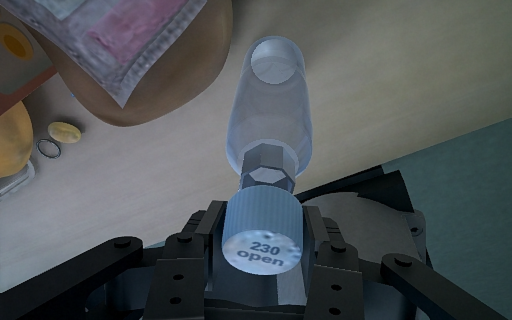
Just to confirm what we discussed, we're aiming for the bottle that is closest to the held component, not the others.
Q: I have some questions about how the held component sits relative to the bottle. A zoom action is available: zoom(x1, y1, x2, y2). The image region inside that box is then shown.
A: zoom(190, 100, 350, 260)
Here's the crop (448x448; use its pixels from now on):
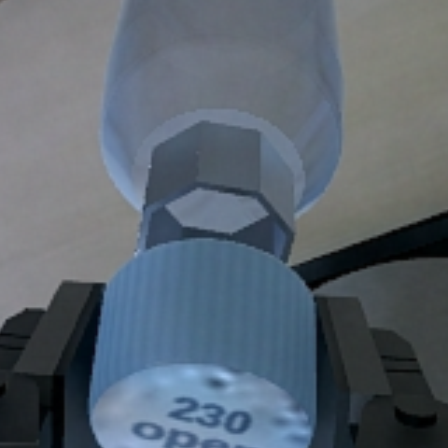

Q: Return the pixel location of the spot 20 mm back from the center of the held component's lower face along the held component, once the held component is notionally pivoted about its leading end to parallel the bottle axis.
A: (202, 409)

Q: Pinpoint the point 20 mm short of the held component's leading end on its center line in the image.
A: (201, 418)

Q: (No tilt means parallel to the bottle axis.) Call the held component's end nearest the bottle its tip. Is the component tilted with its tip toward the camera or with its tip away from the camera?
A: It's tilted 5.5° with its tip toward the camera.

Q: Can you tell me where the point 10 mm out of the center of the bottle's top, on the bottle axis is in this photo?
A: (211, 285)

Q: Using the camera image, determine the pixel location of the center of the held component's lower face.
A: (208, 310)

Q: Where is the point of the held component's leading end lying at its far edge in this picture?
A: (205, 375)

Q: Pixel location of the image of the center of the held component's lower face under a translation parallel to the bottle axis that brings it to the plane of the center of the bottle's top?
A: (213, 237)

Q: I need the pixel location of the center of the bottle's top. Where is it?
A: (214, 246)

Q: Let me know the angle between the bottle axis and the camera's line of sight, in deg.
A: 40.7°

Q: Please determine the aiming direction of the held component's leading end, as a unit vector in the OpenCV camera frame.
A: [0.07, -0.66, 0.75]

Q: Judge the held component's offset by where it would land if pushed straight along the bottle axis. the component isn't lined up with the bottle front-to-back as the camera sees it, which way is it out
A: forward, toward the camera

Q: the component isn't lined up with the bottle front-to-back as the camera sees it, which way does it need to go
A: back, away from the camera

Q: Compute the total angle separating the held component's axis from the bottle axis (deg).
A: 5.5°
